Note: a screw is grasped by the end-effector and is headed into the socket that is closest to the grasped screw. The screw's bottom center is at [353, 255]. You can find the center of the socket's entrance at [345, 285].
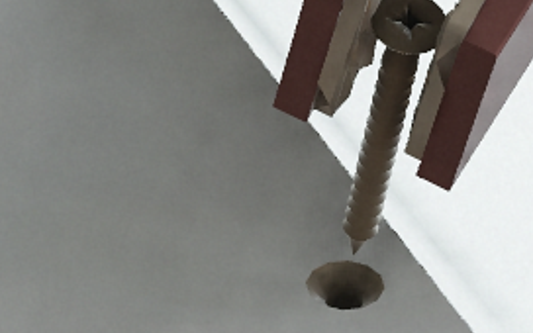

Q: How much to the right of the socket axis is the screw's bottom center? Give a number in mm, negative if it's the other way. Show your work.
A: Bottom at [353, 255], socket at [345, 285]
Gap along the axis ≈ 2.0 mm
Pushed straight in, it lands at [352, 271]
Its miss has a component of 6.8 px right
Scale that way ≈ 10.12 px/mm
Offset = 6.8 / 10.12 = 0.7 mm
Final answer: 0.7
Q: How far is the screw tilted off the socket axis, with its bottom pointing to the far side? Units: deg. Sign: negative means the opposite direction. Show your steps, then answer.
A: If it were straight, the screw would be seen about 52° from end-on
It's seen about 38° from end-on
Its top leans 52 - 38 = 14° to the near side, so its bottom points to the far side
Final answer: 14
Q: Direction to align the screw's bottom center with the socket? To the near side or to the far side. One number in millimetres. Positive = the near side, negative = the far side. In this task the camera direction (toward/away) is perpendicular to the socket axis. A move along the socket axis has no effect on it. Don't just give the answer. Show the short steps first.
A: Bottom at [353, 255], socket at [345, 285]
Gap along the axis ≈ 2.0 mm
Pushed straight in, it lands at [352, 271]
Its miss has a component of 14.4 px to the far side
Scale that way ≈ 6.34 px/mm
Offset = 14.4 / 6.34 = 2.3 mm
Final answer: 2.3
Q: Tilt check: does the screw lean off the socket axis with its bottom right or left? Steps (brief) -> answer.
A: Bottom at [353, 255]
30 mm back along its center line: [399, 65]
If it were straight, that would be at [365, 8]
The difference has a component of 36.4 px right
At about 10.58 px/mm, that's 36.4 / 10.58 = 3.4 mm
Its top leans asin(3.4 / 30) = 7° that way, so its bottom points left
Final answer: Left
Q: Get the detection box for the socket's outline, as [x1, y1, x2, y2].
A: [312, 264, 378, 306]
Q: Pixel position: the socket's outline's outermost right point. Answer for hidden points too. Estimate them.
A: [378, 286]
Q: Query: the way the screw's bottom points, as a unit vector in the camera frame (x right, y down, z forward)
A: [-0.16, 0.64, 0.75]
